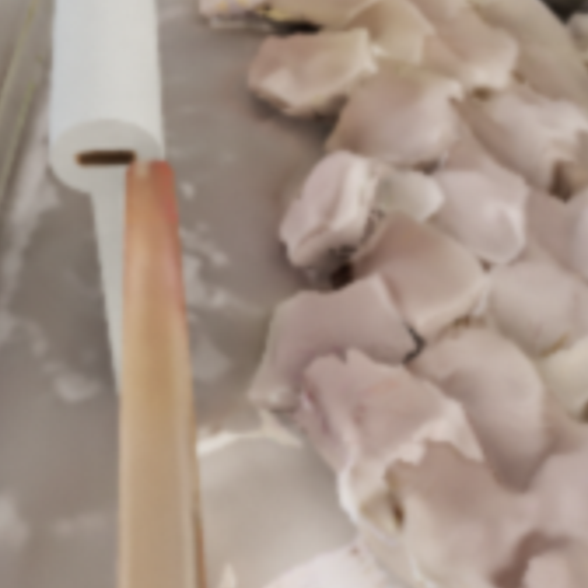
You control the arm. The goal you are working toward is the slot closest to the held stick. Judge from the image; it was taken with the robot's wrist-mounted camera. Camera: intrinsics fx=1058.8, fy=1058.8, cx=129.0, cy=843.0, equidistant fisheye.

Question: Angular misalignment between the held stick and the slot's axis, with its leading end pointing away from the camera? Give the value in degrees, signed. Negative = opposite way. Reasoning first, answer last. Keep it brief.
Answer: If it were straight, the held stick would be seen about 44° from end-on
It's seen about 31° from end-on
Its back end leans 44 - 31 = 13° closer to the camera, so its leading end points farther from the camera
Final answer: +13

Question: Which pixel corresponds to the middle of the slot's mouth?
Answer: (106, 158)

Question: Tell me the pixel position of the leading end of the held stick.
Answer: (149, 165)

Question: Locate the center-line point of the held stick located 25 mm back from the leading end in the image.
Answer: (152, 260)

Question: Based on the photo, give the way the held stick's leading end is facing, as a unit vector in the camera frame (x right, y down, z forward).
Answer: [0.00, -0.93, 0.38]

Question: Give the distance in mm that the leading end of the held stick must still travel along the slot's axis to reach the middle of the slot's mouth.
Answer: 1.8 mm

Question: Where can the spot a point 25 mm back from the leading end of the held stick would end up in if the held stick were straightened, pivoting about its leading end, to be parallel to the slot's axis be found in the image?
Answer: (154, 290)

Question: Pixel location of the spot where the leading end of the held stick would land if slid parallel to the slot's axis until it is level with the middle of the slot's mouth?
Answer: (149, 156)

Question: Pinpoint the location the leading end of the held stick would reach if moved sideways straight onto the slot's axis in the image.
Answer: (106, 166)
